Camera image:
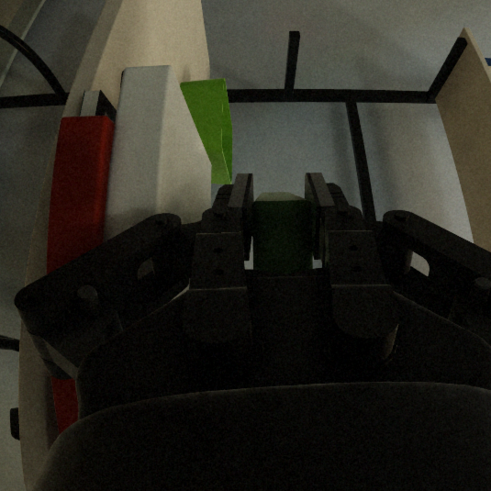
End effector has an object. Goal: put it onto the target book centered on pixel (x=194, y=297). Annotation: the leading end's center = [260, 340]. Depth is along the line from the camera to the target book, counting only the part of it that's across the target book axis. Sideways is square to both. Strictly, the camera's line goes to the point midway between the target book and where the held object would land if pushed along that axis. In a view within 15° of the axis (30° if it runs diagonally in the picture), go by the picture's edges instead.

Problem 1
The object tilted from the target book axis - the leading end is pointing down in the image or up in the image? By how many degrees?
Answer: 1 degree up
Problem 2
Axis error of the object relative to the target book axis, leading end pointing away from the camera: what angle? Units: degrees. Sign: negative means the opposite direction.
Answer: 1
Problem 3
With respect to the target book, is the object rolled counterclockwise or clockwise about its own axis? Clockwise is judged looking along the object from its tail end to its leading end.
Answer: counterclockwise
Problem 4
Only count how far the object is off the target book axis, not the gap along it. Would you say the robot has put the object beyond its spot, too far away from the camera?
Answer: Yes
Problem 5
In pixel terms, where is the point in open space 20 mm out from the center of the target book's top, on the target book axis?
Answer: [230, 298]
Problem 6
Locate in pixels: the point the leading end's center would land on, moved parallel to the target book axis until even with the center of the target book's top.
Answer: [202, 339]
